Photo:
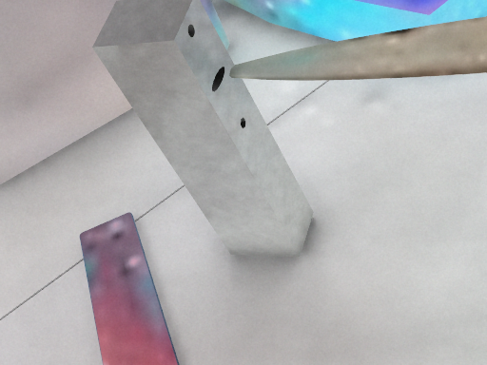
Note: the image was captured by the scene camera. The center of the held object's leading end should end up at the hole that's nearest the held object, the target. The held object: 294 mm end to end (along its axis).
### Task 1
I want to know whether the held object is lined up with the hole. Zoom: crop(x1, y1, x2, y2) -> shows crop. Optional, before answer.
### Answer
crop(180, 0, 350, 170)
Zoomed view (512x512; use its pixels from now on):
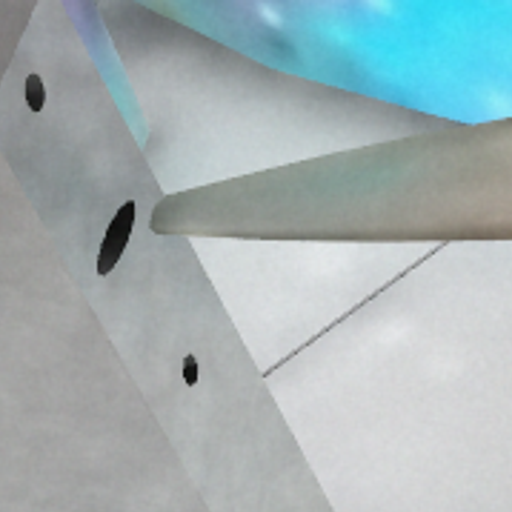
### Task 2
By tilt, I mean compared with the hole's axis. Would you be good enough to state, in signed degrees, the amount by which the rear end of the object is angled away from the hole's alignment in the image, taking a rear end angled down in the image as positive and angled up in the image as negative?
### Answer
-2°
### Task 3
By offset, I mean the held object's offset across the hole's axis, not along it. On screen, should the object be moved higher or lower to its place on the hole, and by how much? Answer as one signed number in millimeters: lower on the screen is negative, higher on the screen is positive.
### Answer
-2.4 mm
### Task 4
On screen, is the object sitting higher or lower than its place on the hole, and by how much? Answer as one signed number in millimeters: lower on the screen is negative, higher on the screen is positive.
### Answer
+2.4 mm
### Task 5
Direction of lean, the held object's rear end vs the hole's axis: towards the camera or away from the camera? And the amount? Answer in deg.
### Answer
6° away
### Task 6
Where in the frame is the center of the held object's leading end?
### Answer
x=154, y=215
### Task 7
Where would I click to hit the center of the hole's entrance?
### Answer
x=116, y=238
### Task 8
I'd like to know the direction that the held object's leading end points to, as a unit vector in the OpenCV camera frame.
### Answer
[-0.92, 0.05, 0.38]
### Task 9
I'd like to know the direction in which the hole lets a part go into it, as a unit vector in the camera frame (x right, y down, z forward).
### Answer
[-0.88, 0.00, 0.47]
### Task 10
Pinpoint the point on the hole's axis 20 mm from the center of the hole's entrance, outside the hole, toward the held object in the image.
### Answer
x=264, y=228
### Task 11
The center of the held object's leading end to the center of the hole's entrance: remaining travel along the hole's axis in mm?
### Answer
5.3 mm
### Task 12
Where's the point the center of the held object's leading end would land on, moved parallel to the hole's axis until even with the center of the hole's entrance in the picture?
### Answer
x=115, y=217
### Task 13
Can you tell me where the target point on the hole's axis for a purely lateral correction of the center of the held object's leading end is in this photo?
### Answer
x=155, y=235
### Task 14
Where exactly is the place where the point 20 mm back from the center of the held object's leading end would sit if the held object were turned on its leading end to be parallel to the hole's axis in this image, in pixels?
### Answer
x=304, y=205
